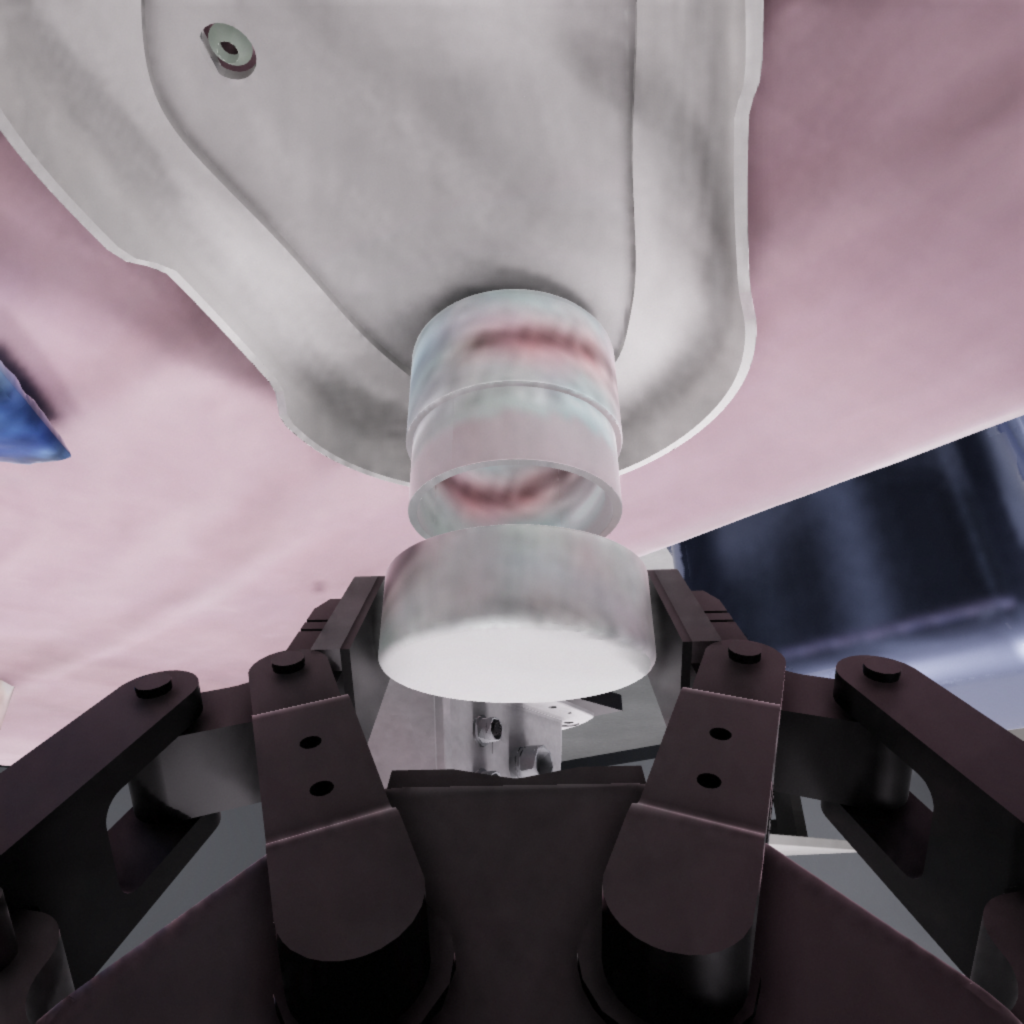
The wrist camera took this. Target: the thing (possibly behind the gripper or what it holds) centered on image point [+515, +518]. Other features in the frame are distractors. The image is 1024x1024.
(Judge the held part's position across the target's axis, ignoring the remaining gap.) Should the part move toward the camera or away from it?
toward
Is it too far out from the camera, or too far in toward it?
Too far out from the camera, 7.4 mm.
